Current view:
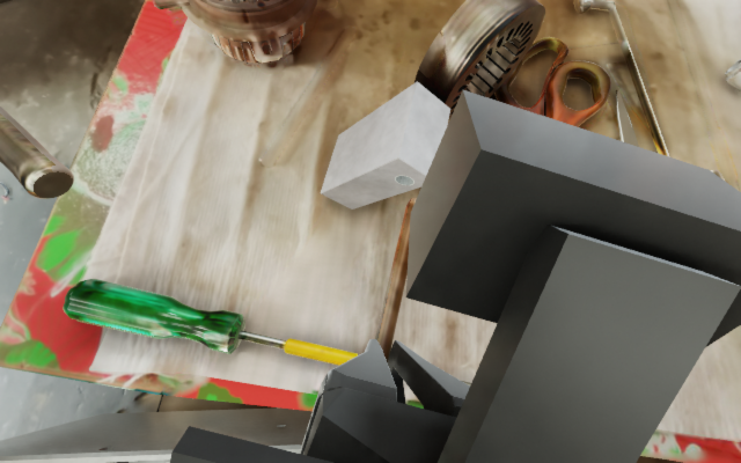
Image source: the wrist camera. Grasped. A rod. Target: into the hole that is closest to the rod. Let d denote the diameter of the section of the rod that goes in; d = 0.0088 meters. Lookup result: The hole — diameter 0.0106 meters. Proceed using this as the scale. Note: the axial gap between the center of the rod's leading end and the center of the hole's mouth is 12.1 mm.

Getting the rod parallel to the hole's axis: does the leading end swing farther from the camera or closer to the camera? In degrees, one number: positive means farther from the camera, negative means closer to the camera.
0
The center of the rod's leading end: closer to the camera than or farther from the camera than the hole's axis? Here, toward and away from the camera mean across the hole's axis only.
Closer
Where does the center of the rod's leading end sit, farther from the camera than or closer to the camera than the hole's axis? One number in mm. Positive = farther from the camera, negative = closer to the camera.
-2.2
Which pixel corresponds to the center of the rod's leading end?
[415, 200]
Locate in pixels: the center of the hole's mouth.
[404, 180]
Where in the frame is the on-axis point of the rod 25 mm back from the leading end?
[405, 241]
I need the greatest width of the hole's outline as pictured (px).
19
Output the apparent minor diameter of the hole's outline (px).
9
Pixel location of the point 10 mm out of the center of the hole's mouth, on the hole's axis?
[401, 195]
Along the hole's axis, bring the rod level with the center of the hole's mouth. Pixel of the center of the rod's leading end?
[419, 181]
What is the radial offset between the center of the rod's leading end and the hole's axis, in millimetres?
8.8
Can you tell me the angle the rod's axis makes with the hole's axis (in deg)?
1
